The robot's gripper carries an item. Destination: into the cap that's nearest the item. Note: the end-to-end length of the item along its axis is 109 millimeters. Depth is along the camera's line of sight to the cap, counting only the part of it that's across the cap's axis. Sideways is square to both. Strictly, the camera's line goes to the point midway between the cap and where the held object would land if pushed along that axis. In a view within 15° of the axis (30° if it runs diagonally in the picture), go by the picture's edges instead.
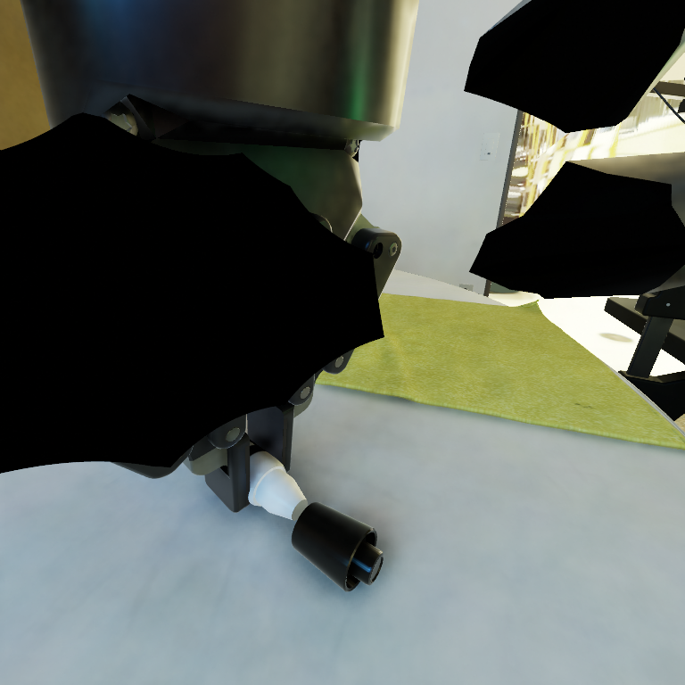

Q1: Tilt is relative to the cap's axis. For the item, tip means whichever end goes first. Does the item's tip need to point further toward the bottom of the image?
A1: No
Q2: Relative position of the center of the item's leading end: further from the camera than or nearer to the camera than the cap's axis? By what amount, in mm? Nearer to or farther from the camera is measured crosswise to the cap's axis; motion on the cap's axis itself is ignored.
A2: Further, 1 mm
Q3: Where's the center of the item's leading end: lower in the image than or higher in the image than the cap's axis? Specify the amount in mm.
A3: Higher, 3 mm
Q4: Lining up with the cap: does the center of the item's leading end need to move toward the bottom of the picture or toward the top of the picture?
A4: Down
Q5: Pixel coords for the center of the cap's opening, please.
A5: [306, 524]
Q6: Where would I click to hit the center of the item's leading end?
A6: [299, 509]
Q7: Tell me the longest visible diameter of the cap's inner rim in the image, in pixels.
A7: 47 px
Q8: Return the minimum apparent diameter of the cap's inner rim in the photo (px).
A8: 18 px
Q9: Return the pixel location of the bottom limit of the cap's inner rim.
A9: [295, 545]
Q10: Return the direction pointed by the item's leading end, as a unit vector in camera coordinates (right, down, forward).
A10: [0.76, 0.30, -0.57]
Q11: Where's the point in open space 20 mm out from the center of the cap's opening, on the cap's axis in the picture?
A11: [266, 498]
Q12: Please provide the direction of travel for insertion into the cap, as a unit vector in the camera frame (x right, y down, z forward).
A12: [0.82, 0.23, -0.52]
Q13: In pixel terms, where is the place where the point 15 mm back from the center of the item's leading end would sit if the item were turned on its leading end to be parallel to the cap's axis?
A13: [269, 491]
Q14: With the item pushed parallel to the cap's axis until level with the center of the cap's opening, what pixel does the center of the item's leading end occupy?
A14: [311, 517]
